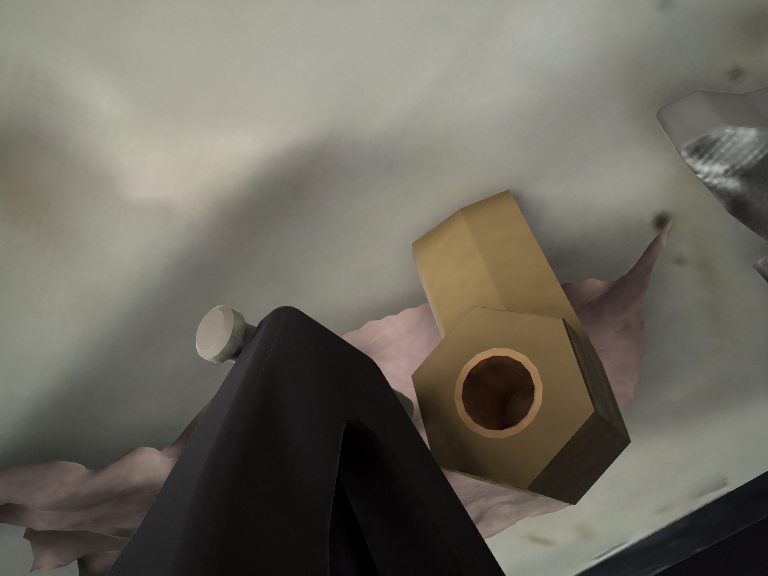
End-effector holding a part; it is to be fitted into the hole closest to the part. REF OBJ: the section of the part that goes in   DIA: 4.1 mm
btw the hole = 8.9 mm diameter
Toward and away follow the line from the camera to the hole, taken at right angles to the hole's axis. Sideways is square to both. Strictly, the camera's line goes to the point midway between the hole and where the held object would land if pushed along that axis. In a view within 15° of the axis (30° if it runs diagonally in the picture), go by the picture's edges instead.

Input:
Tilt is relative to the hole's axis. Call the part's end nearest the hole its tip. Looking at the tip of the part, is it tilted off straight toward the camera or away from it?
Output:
Toward

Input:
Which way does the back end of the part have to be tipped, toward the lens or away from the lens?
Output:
Toward the lens

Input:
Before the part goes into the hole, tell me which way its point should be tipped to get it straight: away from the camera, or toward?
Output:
Away

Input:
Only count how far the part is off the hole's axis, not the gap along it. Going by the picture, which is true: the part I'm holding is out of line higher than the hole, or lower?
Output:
lower

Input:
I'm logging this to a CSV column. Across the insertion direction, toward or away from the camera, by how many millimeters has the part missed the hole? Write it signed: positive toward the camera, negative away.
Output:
-8.6
